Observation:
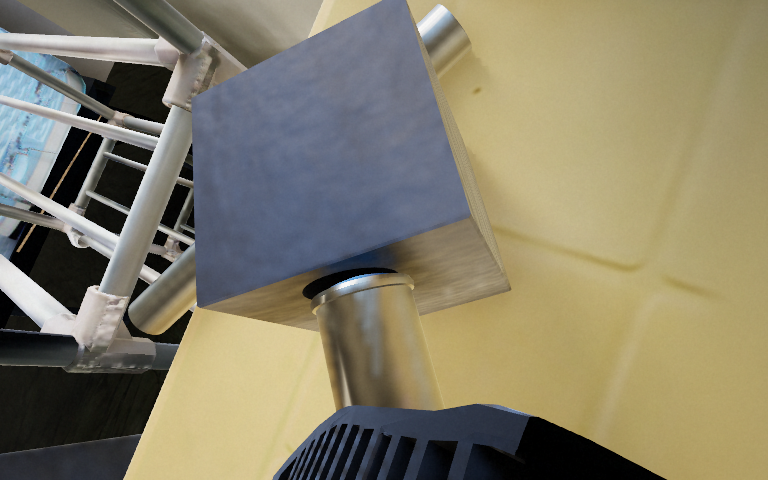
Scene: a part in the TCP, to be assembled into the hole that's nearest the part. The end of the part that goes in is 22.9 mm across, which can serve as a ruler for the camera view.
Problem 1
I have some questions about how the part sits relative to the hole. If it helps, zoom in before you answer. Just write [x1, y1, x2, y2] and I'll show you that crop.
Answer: [230, 180, 530, 480]
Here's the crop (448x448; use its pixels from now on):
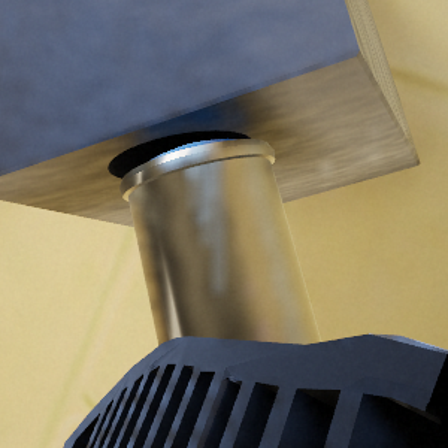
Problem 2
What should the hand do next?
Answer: Swing the part's rear end 3° left and 4° toward the camera, pivoting on its leading end. Shift the part 1.9 mm left and 9.5 mm away from the camera. Then slide it straight in.
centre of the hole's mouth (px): (181, 157)
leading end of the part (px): (192, 147)
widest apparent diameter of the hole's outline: 147 px
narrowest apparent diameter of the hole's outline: 44 px
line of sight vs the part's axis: 76°
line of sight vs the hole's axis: 73°
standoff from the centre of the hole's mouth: 1.7 mm
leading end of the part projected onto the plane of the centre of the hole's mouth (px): (190, 137)
